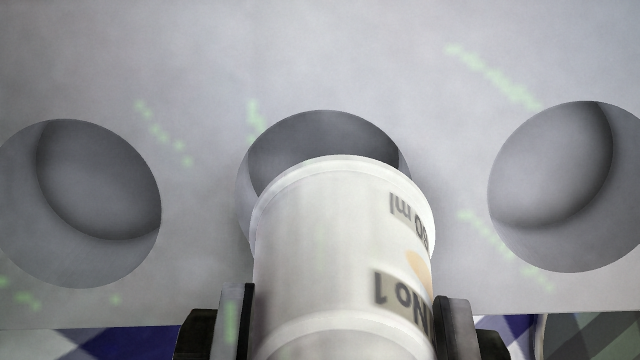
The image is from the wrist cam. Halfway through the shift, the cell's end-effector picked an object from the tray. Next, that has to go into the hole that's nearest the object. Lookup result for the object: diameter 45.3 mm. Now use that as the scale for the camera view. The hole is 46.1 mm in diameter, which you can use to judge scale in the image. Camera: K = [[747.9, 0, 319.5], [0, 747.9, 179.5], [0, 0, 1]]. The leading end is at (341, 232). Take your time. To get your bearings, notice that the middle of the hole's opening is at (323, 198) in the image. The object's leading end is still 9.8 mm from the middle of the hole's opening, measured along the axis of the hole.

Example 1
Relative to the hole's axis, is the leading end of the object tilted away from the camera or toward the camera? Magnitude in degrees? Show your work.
Leading end at (341, 232)
30 mm back along its center line: (342, 315)
If it were straight, that would be at (345, 280)
The difference has a component of 36.8 px away from the camera
At about 4.36 px/mm, that's 36.8 / 4.36 = 8.4 mm
Its tail end leans asin(8.4 / 30) = 16° that way, so its leading end points toward the camera
Answer: toward, 16°
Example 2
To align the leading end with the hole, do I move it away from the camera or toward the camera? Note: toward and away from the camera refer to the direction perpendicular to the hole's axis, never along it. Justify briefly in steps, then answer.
Leading end at (341, 232), hole at (323, 198)
Gap along the axis ≈ 9.8 mm
Pushed straight in, it lands at (340, 219)
Its miss has a component of 22.3 px away from the camera
Scale that way ≈ 3.68 px/mm
Offset = 22.3 / 3.68 = 6.1 mm
Answer: toward
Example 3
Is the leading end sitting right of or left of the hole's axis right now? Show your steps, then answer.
Leading end at (341, 232), hole at (323, 198)
Gap along the axis ≈ 9.8 mm
Pushed straight in, it lands at (340, 219)
Its miss has a component of 16.1 px right
Scale that way ≈ 3.87 px/mm
Offset = 16.1 / 3.87 = 4.2 mm
Answer: right
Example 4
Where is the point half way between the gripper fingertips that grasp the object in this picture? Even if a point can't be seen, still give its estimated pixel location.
(342, 312)
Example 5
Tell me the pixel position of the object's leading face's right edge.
(434, 230)
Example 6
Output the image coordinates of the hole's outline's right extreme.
(413, 193)
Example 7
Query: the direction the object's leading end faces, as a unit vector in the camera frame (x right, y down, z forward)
[0.02, -0.53, 0.85]
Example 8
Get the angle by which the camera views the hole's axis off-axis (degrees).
17°
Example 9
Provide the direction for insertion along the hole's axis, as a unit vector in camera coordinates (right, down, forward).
[0.00, -0.27, 0.96]
